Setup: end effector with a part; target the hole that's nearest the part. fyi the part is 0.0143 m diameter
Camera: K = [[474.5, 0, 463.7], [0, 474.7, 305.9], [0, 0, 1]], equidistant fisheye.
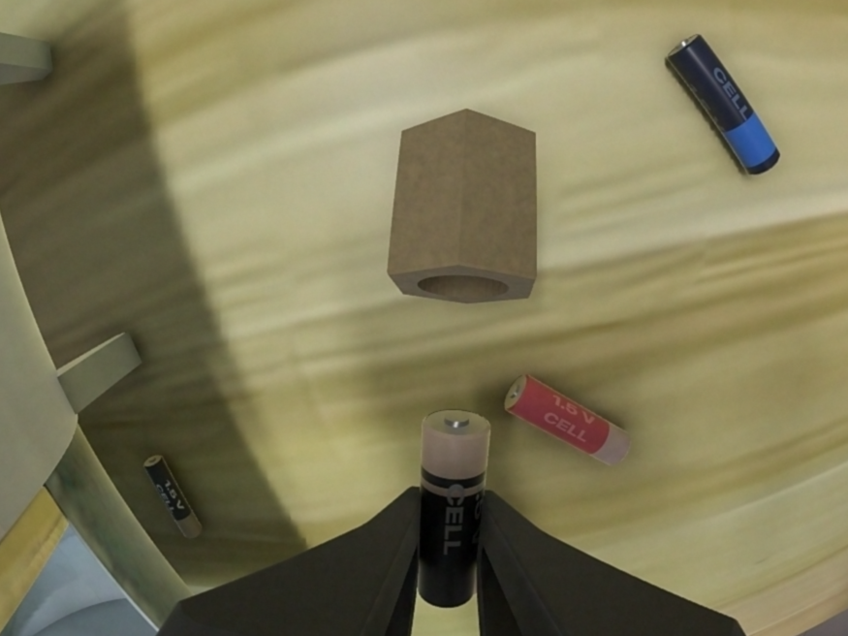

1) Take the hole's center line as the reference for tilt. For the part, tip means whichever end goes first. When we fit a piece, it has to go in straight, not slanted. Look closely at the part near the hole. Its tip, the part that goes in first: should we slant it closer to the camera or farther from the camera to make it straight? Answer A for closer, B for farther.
B

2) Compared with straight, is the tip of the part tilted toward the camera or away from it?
The tip is tilted 22.3° toward the camera.
